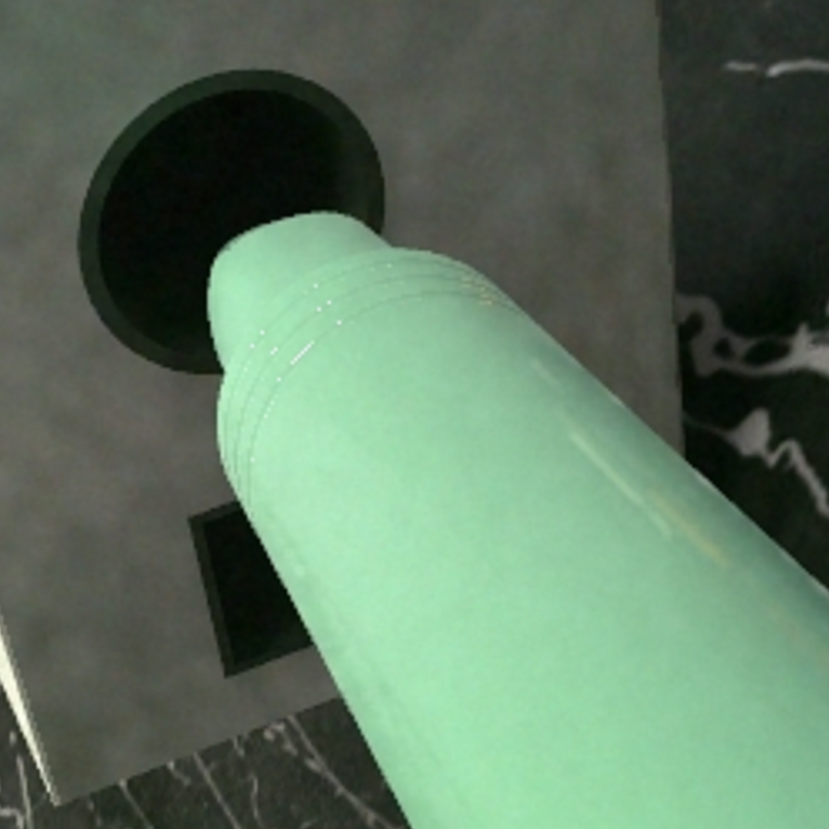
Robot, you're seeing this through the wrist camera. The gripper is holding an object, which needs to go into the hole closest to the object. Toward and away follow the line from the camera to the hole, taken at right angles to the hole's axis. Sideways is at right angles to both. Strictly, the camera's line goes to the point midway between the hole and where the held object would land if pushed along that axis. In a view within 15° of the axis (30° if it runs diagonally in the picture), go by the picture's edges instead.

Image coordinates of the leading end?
(280, 278)
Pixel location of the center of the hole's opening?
(235, 227)
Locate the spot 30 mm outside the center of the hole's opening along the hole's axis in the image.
(331, 332)
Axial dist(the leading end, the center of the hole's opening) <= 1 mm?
no
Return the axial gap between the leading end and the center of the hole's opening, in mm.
18
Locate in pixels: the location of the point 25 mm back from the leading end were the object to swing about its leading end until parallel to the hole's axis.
(368, 376)
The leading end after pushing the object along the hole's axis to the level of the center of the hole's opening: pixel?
(226, 219)
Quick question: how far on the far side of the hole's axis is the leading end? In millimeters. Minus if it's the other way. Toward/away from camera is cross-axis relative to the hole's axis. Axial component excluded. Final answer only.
-2
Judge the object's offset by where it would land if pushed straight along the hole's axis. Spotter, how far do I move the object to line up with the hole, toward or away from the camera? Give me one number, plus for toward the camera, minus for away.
-2 mm
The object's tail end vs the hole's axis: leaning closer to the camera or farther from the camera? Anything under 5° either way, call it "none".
closer
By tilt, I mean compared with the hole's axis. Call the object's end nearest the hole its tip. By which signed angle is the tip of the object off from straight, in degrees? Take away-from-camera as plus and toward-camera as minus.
+7°
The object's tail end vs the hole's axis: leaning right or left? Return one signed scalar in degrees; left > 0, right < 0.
2
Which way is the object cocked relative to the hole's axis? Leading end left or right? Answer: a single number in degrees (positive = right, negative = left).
2
